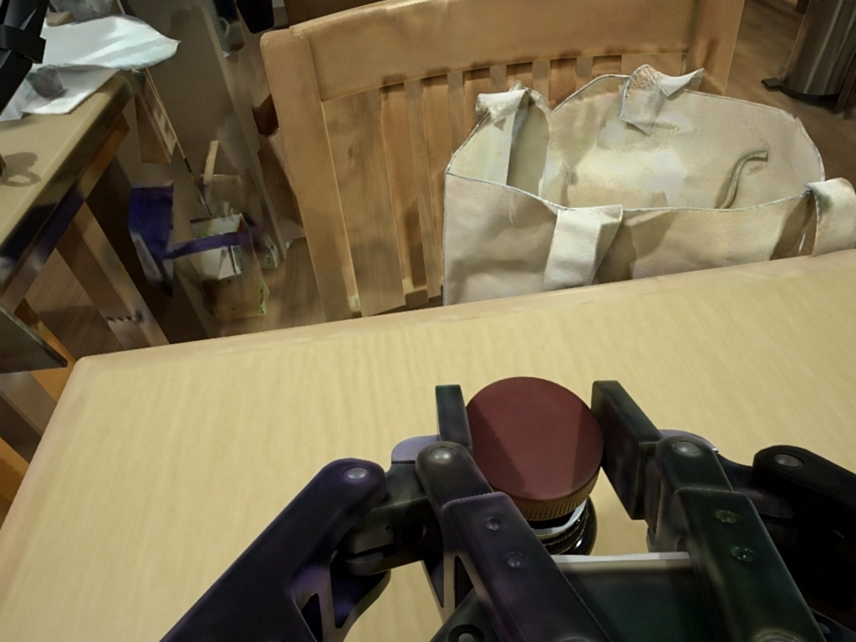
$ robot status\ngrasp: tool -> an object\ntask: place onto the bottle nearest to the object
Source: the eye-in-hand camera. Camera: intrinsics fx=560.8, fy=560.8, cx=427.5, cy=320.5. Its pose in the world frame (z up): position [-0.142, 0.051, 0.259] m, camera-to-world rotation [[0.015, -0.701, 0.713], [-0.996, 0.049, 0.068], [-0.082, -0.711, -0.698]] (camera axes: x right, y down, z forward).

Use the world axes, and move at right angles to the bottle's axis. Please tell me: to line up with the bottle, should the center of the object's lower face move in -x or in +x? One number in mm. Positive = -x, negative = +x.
-4.8
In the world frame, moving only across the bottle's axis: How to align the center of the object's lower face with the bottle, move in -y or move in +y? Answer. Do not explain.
-y
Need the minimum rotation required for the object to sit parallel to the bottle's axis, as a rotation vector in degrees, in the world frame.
[-4, 2, 0]
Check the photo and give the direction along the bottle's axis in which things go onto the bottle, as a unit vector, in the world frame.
[0.00, 0.00, -1.00]
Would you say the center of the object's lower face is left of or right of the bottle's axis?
left
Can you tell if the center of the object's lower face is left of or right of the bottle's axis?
left
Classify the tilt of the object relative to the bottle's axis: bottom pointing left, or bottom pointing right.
left
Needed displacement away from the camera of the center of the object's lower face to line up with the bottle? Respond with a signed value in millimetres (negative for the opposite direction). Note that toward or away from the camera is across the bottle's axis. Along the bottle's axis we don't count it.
+5.5
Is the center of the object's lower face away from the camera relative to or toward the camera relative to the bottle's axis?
toward
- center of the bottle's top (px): (533, 483)
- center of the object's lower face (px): (526, 452)
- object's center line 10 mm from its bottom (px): (530, 433)
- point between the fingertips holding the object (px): (522, 411)
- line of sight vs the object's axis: 31°
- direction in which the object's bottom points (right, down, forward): [0.01, 0.69, 0.73]
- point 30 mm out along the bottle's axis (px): (538, 432)
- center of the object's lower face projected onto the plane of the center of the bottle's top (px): (523, 497)
